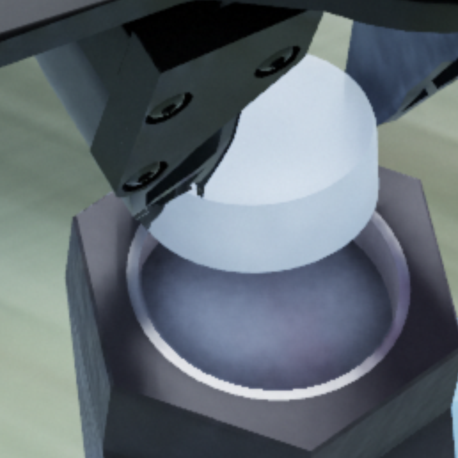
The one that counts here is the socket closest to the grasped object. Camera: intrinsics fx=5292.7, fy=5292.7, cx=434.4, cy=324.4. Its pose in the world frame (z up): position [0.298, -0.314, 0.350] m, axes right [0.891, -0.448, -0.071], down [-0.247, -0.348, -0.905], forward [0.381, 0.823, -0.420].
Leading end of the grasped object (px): x=256, y=191
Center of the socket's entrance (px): x=269, y=280
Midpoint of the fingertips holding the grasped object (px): x=246, y=167
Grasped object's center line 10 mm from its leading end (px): x=254, y=135
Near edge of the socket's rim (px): x=249, y=388
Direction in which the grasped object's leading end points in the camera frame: [0.00, 0.72, 0.69]
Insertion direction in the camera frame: [-0.13, 0.55, 0.82]
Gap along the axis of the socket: 5.1 mm
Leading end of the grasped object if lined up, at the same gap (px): x=272, y=258
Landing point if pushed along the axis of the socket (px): x=253, y=213
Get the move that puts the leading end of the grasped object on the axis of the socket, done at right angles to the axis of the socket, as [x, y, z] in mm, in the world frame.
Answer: [-2.3, -8.8, -5.9]
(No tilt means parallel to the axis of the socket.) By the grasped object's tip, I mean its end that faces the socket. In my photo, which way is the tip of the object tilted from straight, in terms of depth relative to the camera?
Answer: Toward the camera
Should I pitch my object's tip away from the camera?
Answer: Yes.
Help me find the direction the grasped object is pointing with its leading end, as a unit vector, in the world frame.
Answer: [0.09, 0.32, -0.94]
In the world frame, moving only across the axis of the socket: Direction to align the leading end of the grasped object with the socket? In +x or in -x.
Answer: -x
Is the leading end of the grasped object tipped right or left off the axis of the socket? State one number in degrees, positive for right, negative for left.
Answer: 9
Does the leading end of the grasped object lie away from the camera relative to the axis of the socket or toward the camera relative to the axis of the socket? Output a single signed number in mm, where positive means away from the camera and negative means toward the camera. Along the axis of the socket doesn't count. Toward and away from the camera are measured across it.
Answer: 10.2
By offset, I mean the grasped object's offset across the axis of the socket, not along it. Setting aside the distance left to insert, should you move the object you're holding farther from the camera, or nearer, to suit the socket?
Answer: Nearer
